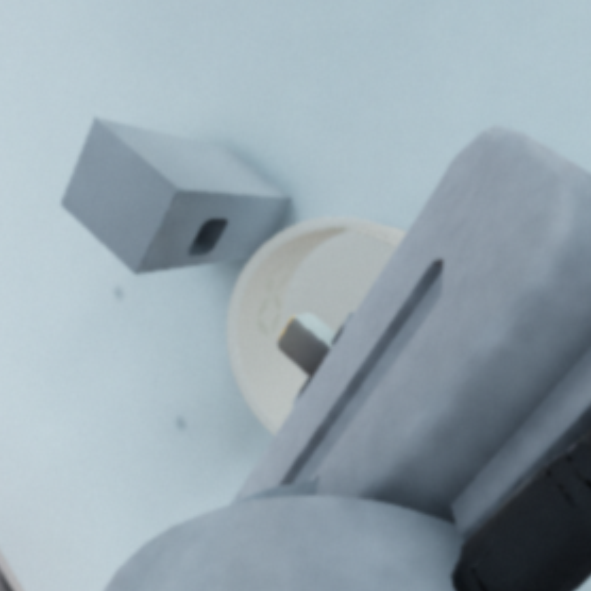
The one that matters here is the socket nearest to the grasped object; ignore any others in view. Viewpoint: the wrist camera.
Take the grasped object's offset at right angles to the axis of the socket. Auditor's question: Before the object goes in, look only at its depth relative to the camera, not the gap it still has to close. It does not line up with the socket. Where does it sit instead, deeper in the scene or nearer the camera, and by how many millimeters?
Deeper in the scene, 13.1 mm
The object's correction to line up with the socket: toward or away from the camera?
Toward
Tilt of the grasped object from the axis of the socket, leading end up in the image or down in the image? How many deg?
down, 0.9°
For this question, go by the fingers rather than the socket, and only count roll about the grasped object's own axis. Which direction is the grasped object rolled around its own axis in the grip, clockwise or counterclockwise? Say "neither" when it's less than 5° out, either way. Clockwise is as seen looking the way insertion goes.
neither
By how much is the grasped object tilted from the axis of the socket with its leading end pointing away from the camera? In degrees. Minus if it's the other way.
7.5
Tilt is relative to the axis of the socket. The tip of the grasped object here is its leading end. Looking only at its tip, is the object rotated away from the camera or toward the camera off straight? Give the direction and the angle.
Away from the camera, 7.5°
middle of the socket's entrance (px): [208, 237]
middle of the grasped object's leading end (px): [290, 327]
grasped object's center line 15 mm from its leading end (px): [316, 348]
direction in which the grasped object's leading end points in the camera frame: [-0.73, -0.60, 0.34]
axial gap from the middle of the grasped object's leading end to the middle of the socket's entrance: 50.7 mm
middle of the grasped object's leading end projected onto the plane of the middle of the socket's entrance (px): [209, 255]
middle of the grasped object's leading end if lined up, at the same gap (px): [294, 312]
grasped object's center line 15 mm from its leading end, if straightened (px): [316, 349]
